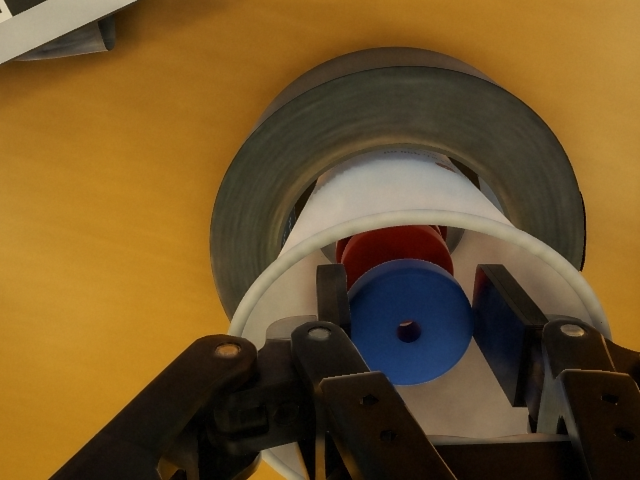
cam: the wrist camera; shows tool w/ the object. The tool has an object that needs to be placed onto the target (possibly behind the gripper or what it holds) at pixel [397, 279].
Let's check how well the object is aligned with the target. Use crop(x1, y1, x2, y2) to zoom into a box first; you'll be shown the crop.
crop(310, 170, 570, 430)
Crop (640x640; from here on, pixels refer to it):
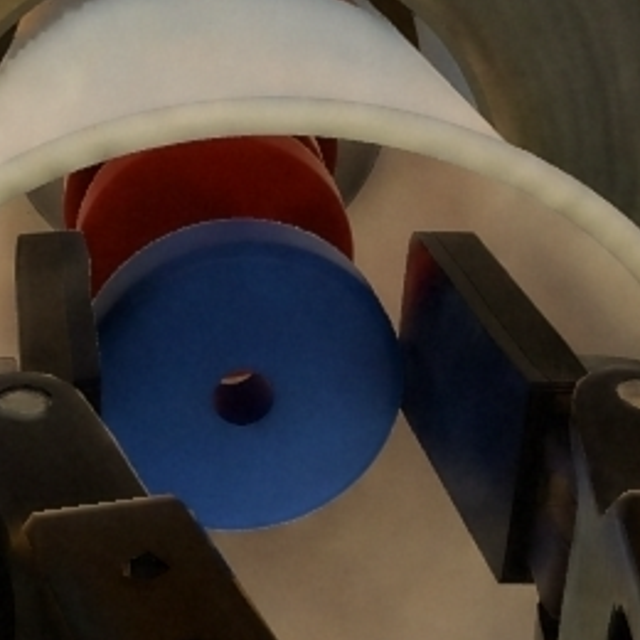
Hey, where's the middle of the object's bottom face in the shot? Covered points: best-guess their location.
[229, 357]
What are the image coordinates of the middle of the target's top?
[214, 268]
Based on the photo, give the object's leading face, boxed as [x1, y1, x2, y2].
[75, 213, 383, 490]
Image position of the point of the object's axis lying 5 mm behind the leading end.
[236, 377]
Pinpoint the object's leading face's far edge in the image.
[251, 487]
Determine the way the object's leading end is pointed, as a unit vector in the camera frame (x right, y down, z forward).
[-0.03, -0.35, 0.94]
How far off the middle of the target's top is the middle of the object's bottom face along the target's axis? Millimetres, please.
22 mm
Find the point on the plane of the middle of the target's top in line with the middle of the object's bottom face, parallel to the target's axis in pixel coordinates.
[215, 265]
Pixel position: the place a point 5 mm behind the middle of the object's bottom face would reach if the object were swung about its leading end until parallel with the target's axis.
[233, 380]
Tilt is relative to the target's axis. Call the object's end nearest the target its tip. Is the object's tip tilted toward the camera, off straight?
No.
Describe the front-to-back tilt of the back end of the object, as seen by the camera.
Leaning toward the camera
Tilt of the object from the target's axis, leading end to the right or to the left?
Left
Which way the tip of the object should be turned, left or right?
It should be turned to the right.
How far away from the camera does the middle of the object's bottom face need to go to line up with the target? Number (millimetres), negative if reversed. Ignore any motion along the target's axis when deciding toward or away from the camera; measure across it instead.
0
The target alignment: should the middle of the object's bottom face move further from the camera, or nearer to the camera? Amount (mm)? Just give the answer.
0 mm
